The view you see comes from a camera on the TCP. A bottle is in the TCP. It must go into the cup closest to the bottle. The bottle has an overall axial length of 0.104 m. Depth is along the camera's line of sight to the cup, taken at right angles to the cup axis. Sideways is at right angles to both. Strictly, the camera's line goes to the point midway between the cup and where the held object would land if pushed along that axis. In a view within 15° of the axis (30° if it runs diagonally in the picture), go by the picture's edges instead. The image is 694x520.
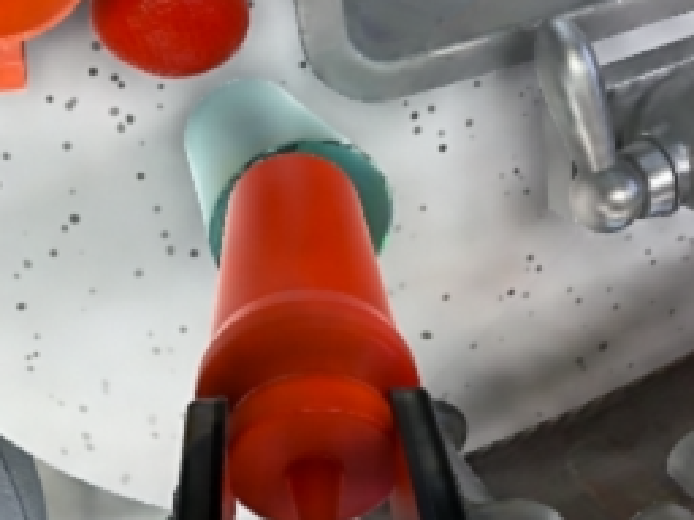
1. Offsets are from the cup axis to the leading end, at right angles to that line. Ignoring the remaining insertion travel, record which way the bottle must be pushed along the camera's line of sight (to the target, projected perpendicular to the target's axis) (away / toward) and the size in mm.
Away, 10.9 mm
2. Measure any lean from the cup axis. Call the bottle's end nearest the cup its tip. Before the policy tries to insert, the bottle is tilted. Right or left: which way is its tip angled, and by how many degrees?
Right, 13 degrees
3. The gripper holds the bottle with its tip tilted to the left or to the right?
The tip is tilted to the right.
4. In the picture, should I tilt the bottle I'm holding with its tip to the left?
Yes
